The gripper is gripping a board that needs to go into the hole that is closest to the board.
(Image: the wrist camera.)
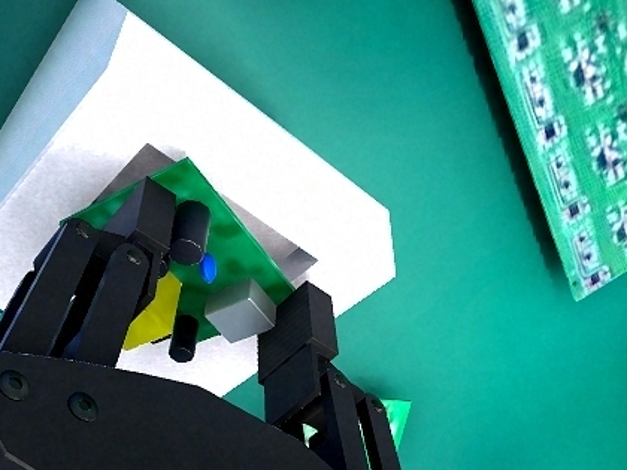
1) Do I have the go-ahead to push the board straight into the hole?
Not yet. Twist the board 17° anticlockwise, as seen from its back end. Then push it straight in.
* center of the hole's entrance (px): [188, 250]
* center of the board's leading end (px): [185, 261]
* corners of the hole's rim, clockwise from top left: [147, 142], [319, 260], [220, 336], [57, 240]
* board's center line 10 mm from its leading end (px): [179, 292]
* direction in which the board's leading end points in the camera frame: [0.09, -0.71, 0.70]
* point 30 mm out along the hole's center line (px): [171, 347]
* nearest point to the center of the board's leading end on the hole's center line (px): [185, 262]
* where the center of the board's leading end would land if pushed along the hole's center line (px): [188, 249]
